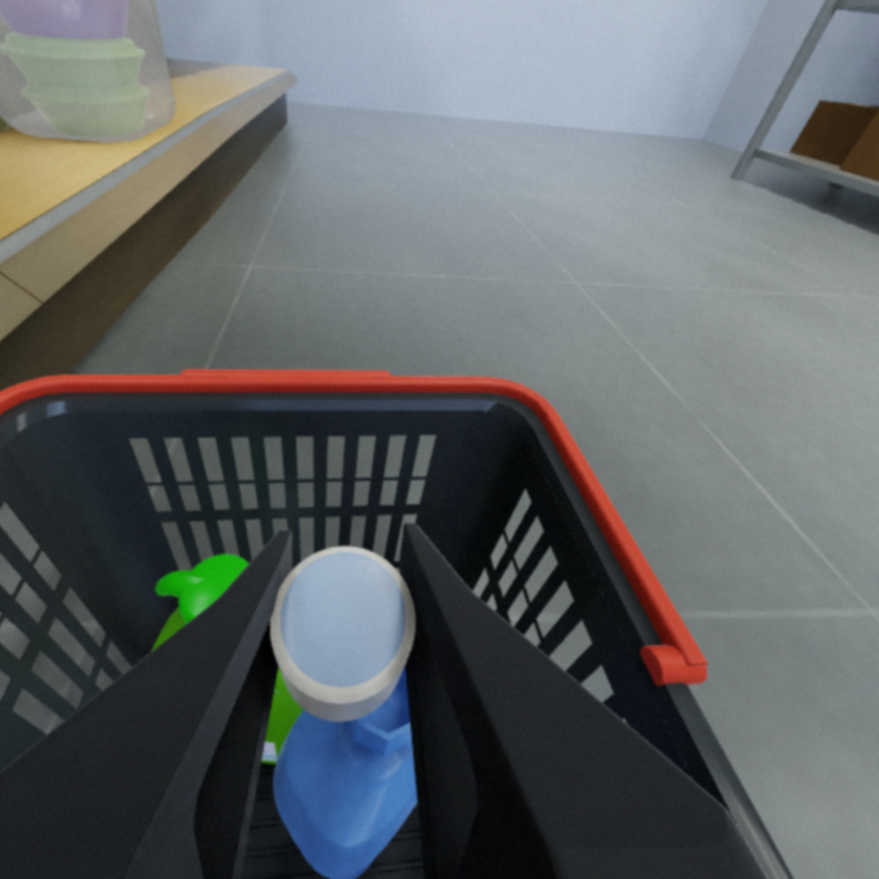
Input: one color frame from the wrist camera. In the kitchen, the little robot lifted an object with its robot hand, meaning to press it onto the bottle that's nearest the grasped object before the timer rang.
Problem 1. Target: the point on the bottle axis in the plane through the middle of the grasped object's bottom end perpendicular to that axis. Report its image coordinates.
(400, 637)

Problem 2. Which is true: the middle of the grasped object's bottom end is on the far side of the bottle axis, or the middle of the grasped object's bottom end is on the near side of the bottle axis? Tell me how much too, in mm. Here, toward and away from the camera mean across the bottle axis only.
near side, 4.1 mm

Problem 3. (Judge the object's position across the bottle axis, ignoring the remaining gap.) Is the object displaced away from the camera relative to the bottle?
No

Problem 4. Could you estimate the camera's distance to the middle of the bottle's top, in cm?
15.5 cm

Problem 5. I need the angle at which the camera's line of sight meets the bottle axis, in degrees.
17 deg

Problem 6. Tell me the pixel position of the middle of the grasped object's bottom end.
(342, 644)

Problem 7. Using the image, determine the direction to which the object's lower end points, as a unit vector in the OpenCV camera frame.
[-0.07, 0.72, 0.69]

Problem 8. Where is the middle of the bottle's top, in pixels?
(387, 687)

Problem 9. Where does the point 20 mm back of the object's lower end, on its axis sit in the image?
(343, 615)

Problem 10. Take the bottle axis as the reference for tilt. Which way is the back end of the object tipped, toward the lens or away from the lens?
Toward the lens

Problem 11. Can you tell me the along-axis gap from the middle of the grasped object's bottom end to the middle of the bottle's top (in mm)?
35.1 mm

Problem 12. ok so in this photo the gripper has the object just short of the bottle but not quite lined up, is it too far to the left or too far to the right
too far to the left

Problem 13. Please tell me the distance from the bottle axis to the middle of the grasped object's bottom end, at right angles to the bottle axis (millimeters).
13.9 mm
